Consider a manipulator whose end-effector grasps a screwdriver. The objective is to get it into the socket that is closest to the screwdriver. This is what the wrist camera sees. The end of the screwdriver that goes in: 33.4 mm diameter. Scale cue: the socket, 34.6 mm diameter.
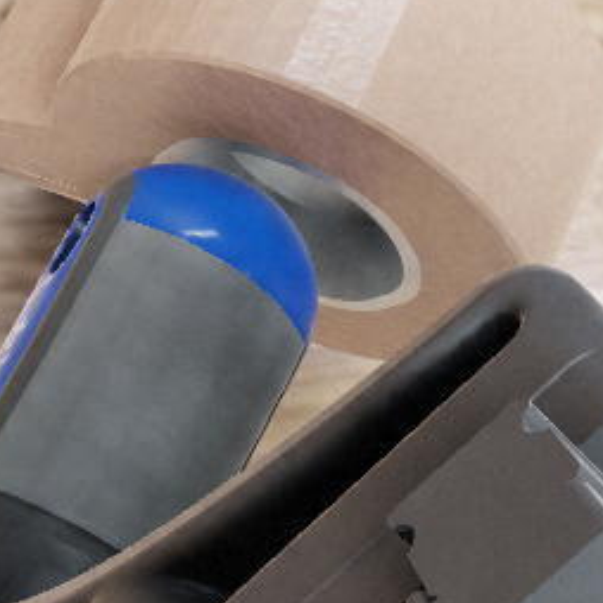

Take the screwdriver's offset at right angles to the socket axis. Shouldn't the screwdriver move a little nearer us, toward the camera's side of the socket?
No
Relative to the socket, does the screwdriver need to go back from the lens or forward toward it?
Back from the lens, 5.8 mm.
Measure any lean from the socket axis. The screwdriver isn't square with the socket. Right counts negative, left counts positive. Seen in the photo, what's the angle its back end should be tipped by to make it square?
-2°
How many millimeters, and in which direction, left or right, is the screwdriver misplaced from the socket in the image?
7.5 mm, left
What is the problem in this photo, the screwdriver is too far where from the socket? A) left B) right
A
